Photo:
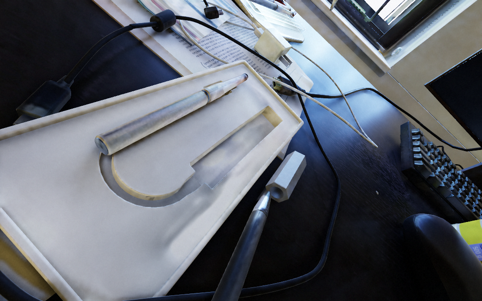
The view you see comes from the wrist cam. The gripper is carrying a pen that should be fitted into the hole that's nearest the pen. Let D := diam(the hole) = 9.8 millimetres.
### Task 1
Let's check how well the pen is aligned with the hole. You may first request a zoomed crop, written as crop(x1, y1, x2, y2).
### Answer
crop(210, 160, 310, 260)
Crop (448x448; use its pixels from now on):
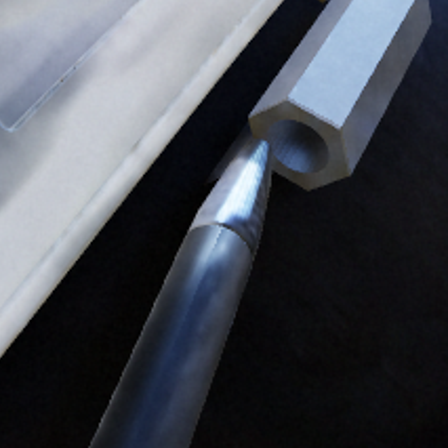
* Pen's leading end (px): [259, 149]
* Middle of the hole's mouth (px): [297, 146]
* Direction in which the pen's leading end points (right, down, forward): [0.35, -0.43, 0.83]
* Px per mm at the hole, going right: 6.9
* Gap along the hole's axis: 4.6 mm
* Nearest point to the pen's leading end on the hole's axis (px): [285, 166]
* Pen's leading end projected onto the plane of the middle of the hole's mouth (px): [271, 130]

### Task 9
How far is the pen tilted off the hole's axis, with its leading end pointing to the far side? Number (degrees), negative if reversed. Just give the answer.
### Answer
+8

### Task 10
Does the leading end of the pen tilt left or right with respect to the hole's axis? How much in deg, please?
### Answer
Left, 8°

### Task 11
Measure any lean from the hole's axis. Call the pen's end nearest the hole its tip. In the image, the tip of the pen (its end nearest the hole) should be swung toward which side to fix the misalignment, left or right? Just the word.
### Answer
right
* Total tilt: 11°
